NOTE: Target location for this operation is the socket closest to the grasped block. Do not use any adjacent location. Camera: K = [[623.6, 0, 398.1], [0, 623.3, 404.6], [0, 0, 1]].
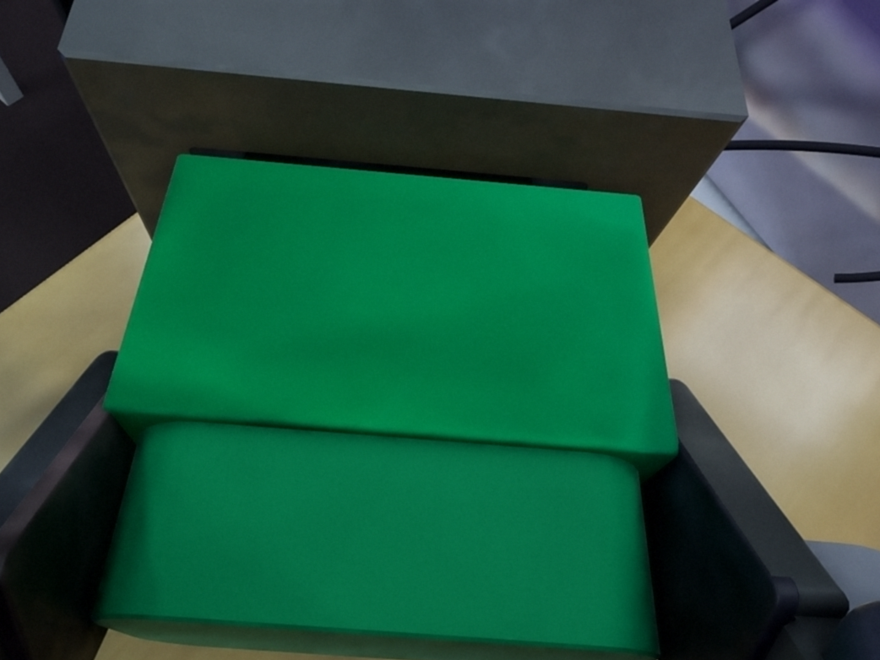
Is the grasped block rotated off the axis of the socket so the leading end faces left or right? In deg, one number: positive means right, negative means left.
1
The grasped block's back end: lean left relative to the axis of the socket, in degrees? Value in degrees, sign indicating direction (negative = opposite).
1
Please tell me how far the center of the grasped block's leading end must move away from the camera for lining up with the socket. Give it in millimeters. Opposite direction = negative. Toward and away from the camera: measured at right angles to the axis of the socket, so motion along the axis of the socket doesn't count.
13.8
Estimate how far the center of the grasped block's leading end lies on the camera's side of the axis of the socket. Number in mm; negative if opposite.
13.8
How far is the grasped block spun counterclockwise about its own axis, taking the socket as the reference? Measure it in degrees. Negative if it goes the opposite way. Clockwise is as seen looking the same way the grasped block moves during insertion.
1
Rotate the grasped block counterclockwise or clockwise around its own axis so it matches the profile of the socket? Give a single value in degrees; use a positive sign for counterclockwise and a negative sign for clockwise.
-1
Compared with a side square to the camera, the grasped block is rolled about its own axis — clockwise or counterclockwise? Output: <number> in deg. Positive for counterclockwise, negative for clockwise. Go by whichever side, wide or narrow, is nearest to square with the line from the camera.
-1
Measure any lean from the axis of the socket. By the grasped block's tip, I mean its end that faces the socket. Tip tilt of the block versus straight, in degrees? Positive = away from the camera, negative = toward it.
+5°
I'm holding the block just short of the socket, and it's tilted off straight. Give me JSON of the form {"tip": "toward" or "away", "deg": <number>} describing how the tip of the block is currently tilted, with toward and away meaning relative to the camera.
{"tip": "away", "deg": 5}
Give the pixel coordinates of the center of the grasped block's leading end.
[404, 250]
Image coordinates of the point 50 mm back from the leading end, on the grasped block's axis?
[381, 576]
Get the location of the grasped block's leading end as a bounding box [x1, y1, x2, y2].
[175, 152, 643, 323]
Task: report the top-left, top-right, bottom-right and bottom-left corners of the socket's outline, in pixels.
[187, 146], [590, 182], [534, 290], [226, 265]
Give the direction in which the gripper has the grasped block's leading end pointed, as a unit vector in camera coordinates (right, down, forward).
[0.06, -0.89, 0.45]
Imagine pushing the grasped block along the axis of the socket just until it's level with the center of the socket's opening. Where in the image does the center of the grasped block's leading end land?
[407, 177]
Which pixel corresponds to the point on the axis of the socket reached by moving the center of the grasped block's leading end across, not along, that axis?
[382, 295]
